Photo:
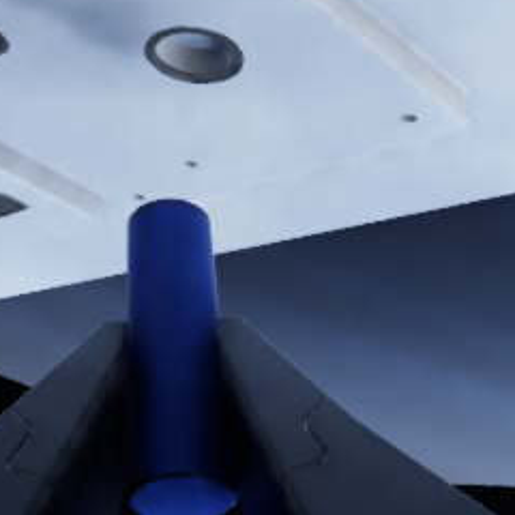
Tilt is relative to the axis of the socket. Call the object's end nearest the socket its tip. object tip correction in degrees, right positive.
9.3
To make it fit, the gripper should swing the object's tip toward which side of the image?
Right
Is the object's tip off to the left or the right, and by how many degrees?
The left, 9.3°
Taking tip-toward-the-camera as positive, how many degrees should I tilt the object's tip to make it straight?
16.8 degrees
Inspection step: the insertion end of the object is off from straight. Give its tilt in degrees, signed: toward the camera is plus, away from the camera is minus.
-16.8°
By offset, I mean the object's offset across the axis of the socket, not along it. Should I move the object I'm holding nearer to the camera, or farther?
I should move it nearer.
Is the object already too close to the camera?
No
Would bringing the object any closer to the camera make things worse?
No
